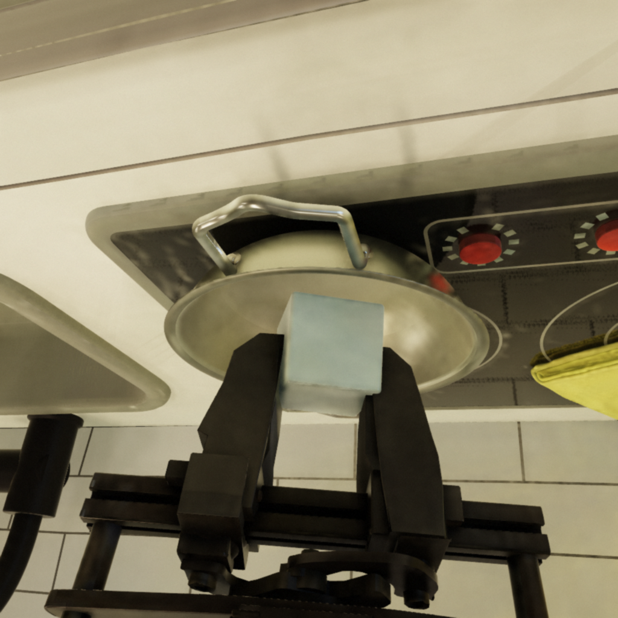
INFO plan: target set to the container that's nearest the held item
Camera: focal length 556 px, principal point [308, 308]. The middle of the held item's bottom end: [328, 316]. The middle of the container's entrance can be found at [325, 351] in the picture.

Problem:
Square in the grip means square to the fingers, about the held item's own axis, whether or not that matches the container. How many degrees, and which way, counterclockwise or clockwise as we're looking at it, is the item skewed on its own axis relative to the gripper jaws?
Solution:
11.6 degrees clockwise
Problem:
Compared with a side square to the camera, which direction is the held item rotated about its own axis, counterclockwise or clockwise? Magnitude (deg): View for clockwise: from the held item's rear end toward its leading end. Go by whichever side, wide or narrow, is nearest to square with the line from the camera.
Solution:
Clockwise, 11.8°
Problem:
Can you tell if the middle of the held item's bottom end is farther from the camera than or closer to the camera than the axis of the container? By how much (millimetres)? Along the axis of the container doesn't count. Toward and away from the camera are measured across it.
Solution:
Closer, 27.3 mm
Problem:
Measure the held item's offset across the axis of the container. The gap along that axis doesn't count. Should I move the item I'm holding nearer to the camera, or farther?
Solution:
I should move it farther.
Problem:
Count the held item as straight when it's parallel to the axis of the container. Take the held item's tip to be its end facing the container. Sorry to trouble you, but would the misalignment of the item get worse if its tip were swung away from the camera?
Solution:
No
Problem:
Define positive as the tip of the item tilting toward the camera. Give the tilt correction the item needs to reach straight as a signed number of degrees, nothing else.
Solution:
-1.9
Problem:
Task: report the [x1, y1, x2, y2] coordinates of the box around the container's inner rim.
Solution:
[176, 275, 478, 398]
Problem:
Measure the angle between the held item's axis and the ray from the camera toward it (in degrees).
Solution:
65.3°
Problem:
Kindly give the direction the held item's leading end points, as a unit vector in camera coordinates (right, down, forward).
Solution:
[0.07, -0.90, 0.43]
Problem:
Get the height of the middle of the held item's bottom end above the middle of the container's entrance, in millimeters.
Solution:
1.4 mm
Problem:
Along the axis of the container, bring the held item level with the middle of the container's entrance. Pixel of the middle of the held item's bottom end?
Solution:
[329, 311]
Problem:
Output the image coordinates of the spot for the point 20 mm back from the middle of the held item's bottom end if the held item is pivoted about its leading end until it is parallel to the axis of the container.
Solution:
[324, 387]
